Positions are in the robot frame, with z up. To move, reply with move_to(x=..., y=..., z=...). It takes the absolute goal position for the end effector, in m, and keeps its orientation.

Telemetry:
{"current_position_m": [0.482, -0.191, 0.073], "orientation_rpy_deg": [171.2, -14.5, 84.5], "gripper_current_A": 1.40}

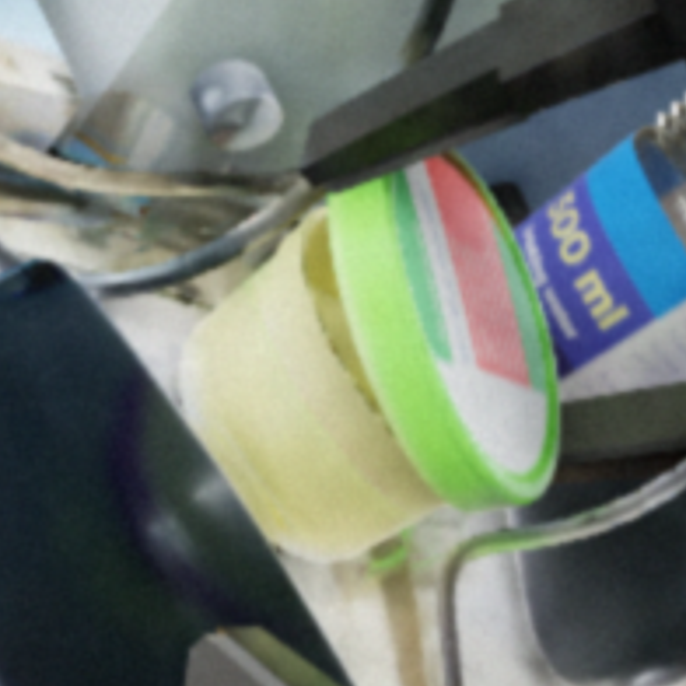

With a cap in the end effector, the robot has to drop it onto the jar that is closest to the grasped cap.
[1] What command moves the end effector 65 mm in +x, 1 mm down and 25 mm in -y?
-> move_to(x=0.547, y=-0.216, z=0.072)
